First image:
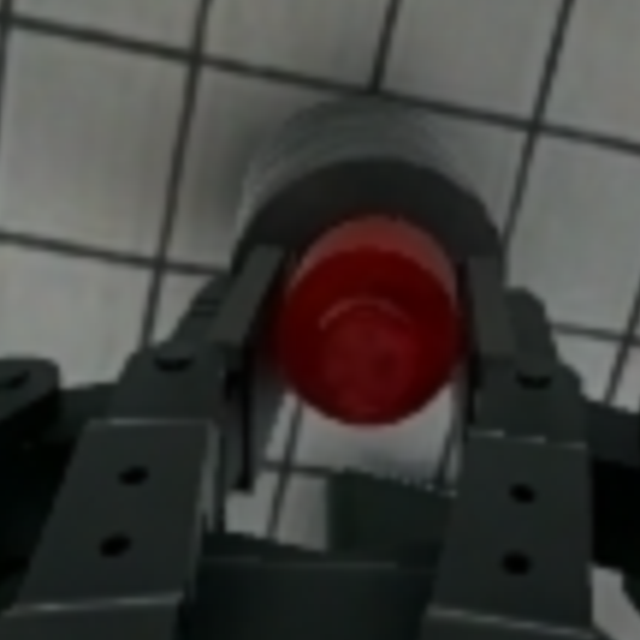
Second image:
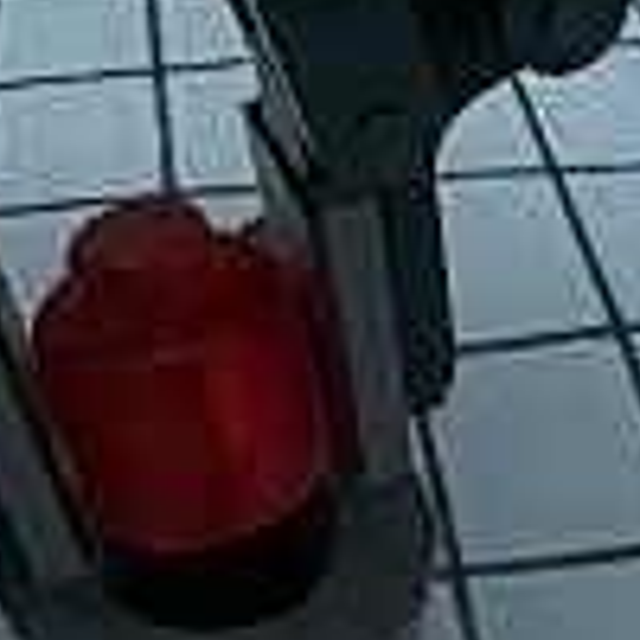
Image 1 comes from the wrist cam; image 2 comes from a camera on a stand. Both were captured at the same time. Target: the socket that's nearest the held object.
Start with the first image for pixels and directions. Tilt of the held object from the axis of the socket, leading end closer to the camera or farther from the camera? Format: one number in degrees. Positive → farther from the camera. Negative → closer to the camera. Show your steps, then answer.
Leading end at [375, 296]
30 mm back along its center line: [362, 360]
If it were straight, that would be at [391, 395]
The difference has a component of 36.8 px closer to the camera
At about 6.28 px/mm, that's 36.8 / 6.28 = 5.9 mm
Its rear end leans asin(5.9 / 30) = 11° that way, so its leading end points farther from the camera
Answer: 11
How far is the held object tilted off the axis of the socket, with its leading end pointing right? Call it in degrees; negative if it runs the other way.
6
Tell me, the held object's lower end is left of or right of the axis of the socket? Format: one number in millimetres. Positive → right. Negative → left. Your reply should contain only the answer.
0.8
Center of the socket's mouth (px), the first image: [370, 291]
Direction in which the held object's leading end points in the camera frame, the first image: [0.00, -0.09, 1.00]
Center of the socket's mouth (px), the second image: [211, 528]
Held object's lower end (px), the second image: [205, 464]
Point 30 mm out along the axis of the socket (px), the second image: [195, 325]
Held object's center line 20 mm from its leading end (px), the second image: [159, 314]
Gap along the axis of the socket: 7.6 mm
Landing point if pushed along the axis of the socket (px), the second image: [208, 510]
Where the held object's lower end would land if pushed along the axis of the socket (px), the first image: [372, 277]
